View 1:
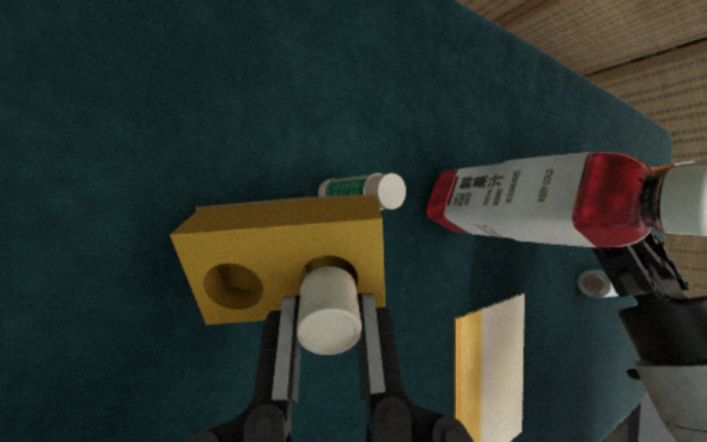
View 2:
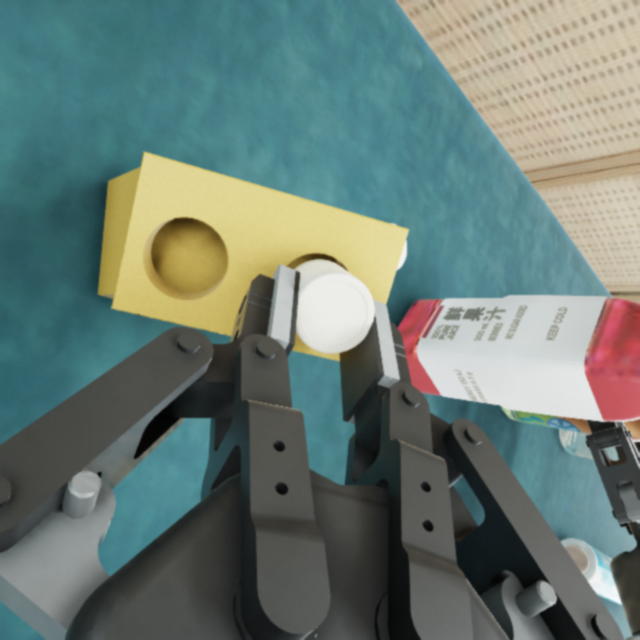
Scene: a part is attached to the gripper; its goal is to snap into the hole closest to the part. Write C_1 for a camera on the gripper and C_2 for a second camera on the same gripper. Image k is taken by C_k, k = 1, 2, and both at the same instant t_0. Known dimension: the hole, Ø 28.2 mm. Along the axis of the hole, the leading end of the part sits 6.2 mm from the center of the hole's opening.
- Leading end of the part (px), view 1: [328, 288]
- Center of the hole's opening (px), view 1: [329, 280]
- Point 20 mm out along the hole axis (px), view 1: [326, 310]
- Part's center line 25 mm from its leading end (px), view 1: [329, 331]
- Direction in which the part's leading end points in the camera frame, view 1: [-0.10, -0.46, 0.88]
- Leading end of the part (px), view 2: [318, 295]
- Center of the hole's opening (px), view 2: [315, 292]
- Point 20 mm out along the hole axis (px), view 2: [324, 303]
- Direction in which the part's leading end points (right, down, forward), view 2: [-0.20, -0.27, 0.94]
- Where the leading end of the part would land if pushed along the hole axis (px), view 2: [315, 292]
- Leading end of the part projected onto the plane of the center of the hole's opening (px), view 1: [329, 280]

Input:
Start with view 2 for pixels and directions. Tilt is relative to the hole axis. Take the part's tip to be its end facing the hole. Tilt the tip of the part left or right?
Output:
Right

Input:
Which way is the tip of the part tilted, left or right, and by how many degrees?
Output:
Left, 3 degrees

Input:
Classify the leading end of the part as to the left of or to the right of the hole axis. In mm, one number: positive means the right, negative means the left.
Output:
0.0

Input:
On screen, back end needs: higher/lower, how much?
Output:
Higher, 3°
